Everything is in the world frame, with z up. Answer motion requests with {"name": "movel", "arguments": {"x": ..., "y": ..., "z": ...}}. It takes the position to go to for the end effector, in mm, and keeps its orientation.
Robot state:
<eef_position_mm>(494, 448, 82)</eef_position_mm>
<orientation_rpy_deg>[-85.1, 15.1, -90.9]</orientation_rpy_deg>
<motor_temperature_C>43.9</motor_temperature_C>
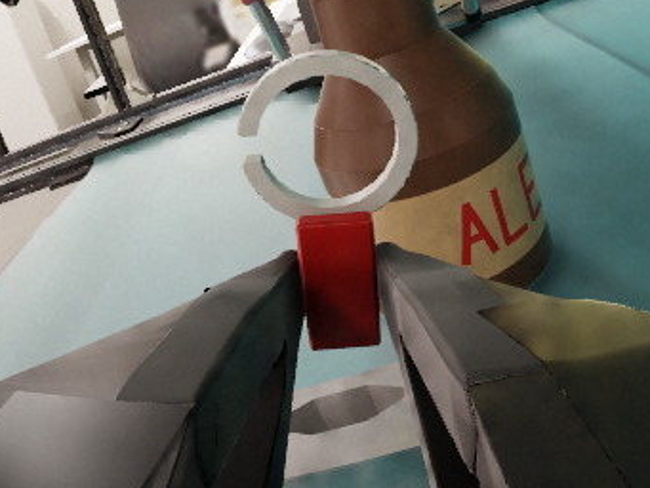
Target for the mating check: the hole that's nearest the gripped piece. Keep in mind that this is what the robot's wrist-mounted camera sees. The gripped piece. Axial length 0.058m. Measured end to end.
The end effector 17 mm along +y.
{"name": "movel", "arguments": {"x": 494, "y": 465, "z": 82}}
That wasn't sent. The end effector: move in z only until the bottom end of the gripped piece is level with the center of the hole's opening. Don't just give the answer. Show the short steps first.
Now at (494, 448, 82)
Move by (0, 0, -19)
x: 494 + 0 = 494
y: 448 + 0 = 448
z: 82 - 19 = 63
So: {"name": "movel", "arguments": {"x": 494, "y": 448, "z": 63}}
